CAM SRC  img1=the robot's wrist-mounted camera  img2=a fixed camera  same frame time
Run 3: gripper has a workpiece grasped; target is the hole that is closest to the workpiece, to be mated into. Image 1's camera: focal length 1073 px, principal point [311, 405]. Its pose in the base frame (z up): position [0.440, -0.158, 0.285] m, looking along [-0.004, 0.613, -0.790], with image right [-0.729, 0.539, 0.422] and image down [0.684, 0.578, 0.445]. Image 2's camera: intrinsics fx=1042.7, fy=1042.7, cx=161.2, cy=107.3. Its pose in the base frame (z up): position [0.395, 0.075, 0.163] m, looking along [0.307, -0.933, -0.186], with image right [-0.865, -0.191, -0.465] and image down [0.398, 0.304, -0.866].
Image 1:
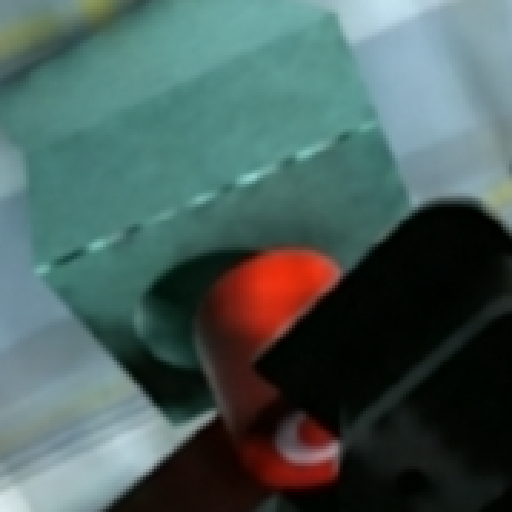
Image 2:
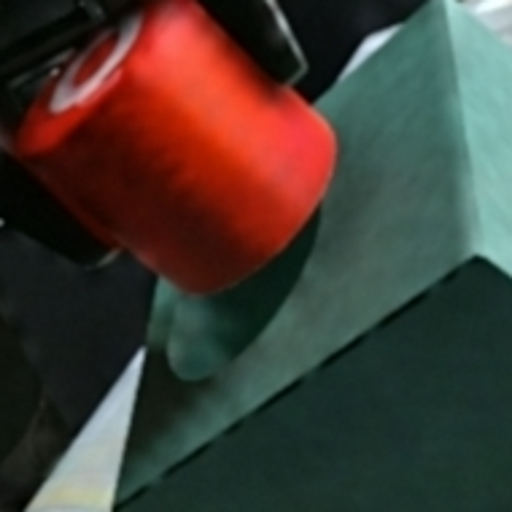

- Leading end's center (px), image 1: [271, 313]
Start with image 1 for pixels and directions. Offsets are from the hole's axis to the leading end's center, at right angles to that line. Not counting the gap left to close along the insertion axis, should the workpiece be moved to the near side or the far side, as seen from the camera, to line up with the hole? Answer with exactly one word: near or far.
far
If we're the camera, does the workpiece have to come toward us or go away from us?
away from us
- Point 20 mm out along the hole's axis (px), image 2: [125, 194]
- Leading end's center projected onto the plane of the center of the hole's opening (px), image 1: [264, 289]
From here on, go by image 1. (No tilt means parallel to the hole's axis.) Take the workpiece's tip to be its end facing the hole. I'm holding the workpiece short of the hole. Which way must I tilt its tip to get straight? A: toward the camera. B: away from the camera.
A
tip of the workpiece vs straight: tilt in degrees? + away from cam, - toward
+2°
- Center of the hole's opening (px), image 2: [241, 273]
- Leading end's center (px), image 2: [251, 206]
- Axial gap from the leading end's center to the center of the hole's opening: 6.0 mm
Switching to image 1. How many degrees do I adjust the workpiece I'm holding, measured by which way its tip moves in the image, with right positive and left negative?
7°
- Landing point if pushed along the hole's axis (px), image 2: [285, 230]
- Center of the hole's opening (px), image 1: [223, 312]
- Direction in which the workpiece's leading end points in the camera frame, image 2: [0.70, 0.65, 0.31]
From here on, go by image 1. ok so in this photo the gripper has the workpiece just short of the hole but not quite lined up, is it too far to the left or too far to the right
too far to the right
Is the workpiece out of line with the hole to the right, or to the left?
right
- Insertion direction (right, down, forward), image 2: [0.79, 0.57, 0.25]
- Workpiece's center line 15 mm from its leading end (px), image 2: [172, 134]
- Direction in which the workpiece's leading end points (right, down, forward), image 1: [-0.34, -0.72, 0.60]
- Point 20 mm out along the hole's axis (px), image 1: [242, 396]
